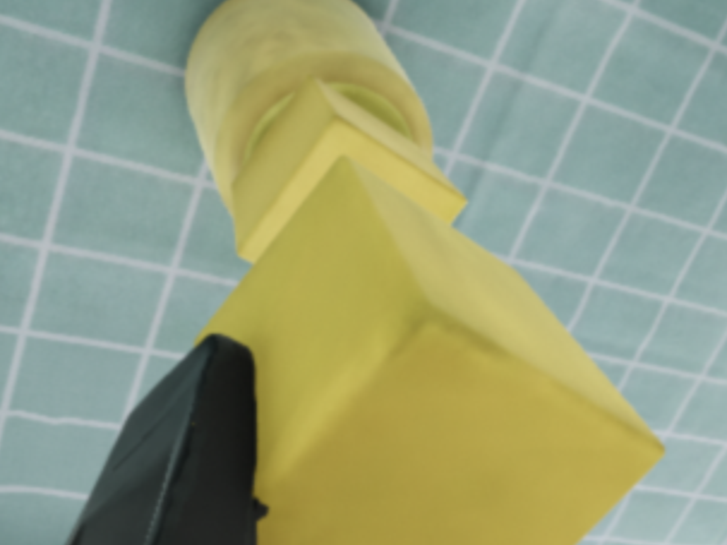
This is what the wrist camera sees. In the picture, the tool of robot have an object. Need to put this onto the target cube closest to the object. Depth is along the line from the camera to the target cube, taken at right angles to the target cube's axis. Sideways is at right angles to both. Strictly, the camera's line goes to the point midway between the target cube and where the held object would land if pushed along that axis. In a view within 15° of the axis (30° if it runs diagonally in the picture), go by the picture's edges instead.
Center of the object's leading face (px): [361, 304]
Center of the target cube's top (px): [356, 228]
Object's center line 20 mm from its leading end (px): [399, 404]
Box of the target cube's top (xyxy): [233, 113, 471, 327]
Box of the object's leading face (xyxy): [190, 149, 518, 430]
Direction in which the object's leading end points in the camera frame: [-0.21, -0.35, 0.91]
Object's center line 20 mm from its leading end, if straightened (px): [400, 402]
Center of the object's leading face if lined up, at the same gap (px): [405, 331]
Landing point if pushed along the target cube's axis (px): [321, 204]

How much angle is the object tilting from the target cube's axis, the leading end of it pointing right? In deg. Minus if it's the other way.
0.5

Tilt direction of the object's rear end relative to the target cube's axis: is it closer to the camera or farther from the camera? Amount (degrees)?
0.5° farther

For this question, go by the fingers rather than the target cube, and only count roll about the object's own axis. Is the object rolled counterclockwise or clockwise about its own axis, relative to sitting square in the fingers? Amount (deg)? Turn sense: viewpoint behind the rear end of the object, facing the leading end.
1.3° clockwise

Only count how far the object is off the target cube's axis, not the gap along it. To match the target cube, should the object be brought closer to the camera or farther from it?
Farther

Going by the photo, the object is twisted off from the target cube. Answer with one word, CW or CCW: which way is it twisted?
CW

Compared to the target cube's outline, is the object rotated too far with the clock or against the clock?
with
